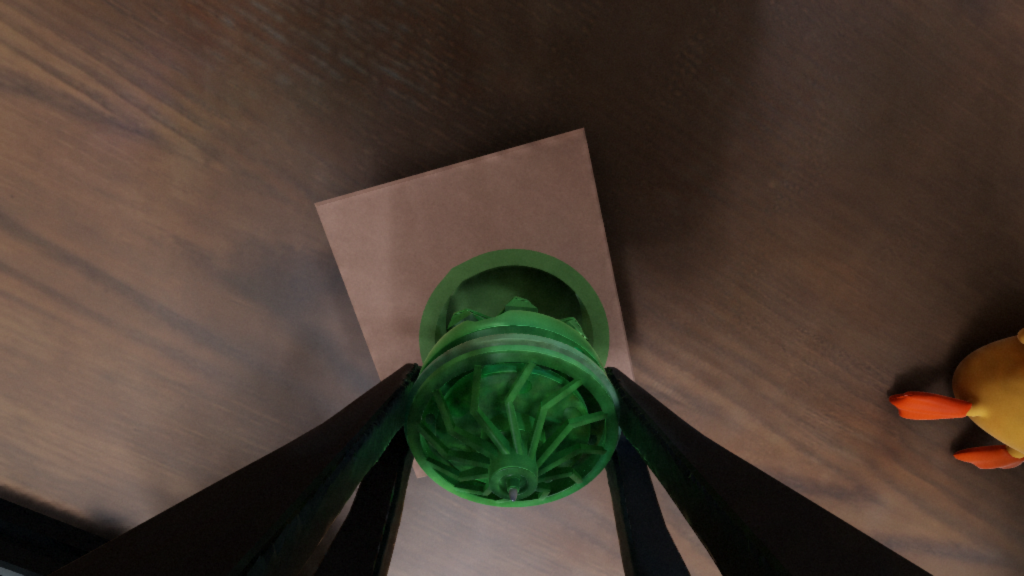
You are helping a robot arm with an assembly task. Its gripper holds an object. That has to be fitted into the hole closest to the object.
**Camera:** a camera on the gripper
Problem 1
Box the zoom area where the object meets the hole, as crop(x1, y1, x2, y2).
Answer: crop(380, 150, 740, 510)
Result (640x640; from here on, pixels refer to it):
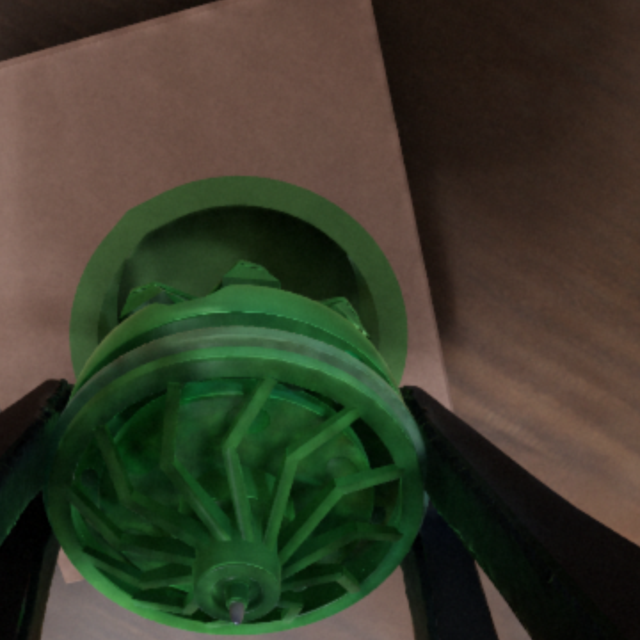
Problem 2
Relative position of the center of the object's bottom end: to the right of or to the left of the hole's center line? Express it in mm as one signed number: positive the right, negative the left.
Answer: -0.3
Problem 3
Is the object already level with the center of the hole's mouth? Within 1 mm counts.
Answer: No
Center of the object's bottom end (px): (235, 395)
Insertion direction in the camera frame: [0.01, -0.21, 0.98]
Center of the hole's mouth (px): (237, 343)
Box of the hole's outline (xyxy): [97, 205, 379, 471]
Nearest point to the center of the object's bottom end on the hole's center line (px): (237, 373)
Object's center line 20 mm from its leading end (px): (235, 488)
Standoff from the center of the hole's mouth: 12.8 mm
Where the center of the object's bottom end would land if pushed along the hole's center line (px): (235, 364)
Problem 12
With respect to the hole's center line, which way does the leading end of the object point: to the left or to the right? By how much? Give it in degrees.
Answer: 1° left
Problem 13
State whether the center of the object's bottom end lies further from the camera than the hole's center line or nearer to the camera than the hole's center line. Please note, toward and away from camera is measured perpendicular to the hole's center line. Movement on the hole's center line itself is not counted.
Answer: Further
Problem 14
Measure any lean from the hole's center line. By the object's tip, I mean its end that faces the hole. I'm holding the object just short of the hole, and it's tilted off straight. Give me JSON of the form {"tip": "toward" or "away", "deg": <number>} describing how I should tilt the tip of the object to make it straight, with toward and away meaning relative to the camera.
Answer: {"tip": "away", "deg": 12}
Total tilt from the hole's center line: 12°
